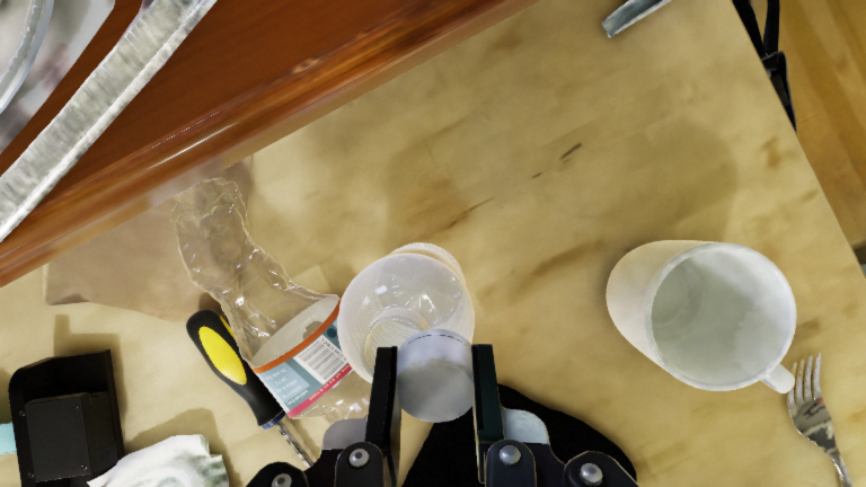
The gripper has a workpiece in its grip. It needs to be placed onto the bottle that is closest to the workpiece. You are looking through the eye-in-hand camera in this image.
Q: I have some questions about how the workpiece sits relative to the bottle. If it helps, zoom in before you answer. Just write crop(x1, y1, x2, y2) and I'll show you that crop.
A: crop(290, 190, 520, 420)
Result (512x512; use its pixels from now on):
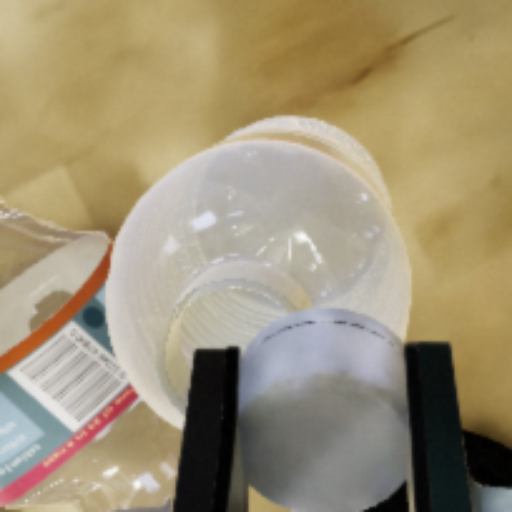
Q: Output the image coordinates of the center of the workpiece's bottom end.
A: (326, 379)
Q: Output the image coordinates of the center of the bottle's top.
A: (233, 356)
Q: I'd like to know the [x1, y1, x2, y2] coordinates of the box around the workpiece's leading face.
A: [238, 306, 415, 447]
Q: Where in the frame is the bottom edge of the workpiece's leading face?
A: (327, 449)
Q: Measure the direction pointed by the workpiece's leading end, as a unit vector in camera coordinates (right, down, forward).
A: [0.03, -0.42, 0.91]
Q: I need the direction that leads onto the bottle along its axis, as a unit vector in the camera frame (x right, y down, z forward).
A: [0.03, -0.04, 1.00]
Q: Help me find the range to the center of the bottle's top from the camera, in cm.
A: 19.0 cm
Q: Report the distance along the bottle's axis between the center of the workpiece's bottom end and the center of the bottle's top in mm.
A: 14.6 mm
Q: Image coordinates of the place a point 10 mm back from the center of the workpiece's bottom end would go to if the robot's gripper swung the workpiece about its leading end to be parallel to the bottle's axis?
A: (325, 398)
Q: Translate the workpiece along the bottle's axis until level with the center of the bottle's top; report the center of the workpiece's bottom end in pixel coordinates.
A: (328, 354)
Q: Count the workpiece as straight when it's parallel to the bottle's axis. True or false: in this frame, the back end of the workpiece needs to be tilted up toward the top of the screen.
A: True
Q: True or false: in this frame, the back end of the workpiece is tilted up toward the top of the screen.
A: False
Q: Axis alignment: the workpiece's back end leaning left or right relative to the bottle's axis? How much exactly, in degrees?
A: 0.2 degrees left
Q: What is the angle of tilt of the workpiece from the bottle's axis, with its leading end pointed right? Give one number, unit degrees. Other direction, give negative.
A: 0.2
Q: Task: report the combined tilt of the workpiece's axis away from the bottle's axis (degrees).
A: 22.3
